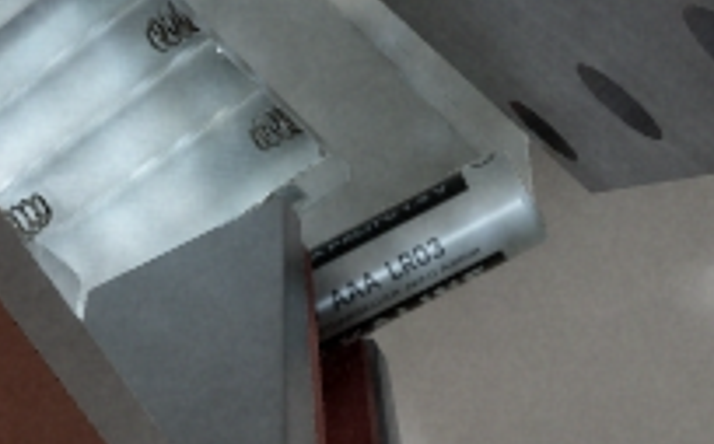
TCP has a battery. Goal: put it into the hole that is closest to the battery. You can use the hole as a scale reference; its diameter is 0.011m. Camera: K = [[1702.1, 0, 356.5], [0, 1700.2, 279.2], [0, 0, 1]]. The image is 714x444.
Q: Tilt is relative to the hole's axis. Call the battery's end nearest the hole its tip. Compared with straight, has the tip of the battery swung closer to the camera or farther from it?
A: closer

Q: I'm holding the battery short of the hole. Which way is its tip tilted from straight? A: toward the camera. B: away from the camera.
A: A

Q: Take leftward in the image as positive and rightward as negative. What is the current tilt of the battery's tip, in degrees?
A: -21°

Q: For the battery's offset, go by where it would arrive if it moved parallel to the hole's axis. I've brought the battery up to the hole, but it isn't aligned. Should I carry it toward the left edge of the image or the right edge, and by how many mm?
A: The right edge, 0.7 mm
